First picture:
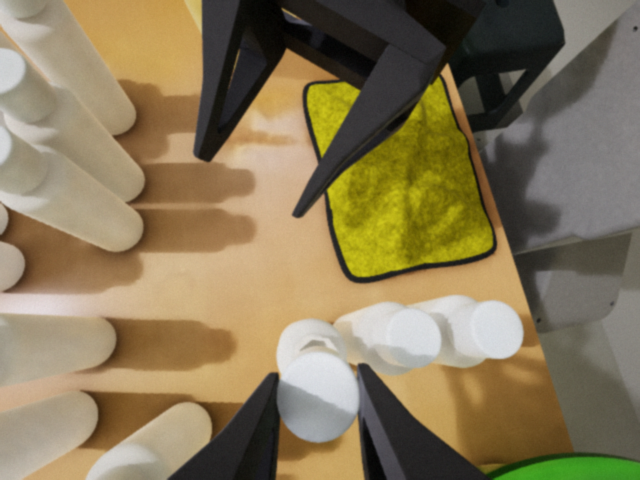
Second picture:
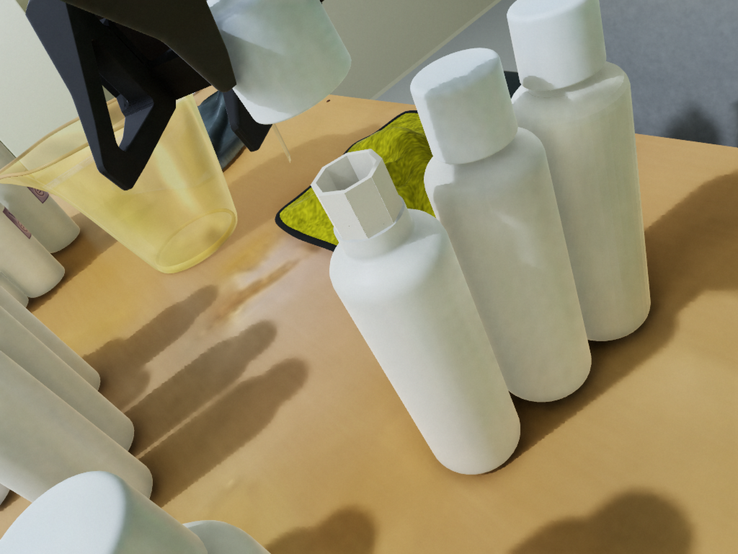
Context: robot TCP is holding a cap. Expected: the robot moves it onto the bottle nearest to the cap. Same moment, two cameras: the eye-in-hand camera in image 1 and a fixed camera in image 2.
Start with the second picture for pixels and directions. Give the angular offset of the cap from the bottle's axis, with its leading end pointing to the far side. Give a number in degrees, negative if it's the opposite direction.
2
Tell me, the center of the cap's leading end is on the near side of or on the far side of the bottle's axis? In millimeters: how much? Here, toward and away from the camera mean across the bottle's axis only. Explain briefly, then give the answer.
Leading end at (301, 88), bottle at (345, 171)
Gap along the axis ≈ 25.8 mm
Pushed straight on, it lands at (348, 182)
Its miss has a component of 11.0 px to the near side
Scale that way ≈ 1.87 px/mm
Offset = 11.0 / 1.87 = 5.9 mm
Answer: near side, 5.9 mm
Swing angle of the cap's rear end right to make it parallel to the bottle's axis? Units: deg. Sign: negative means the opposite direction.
5
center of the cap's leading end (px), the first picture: (318, 383)
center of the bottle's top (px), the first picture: (317, 359)
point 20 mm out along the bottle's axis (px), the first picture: (322, 364)
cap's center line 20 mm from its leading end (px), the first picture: (318, 394)
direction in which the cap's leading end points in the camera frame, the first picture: [0.00, 0.24, 0.97]
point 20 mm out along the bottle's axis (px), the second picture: (311, 101)
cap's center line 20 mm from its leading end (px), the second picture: (248, 2)
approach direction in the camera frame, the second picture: [0.37, 0.70, 0.61]
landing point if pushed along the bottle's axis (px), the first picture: (312, 373)
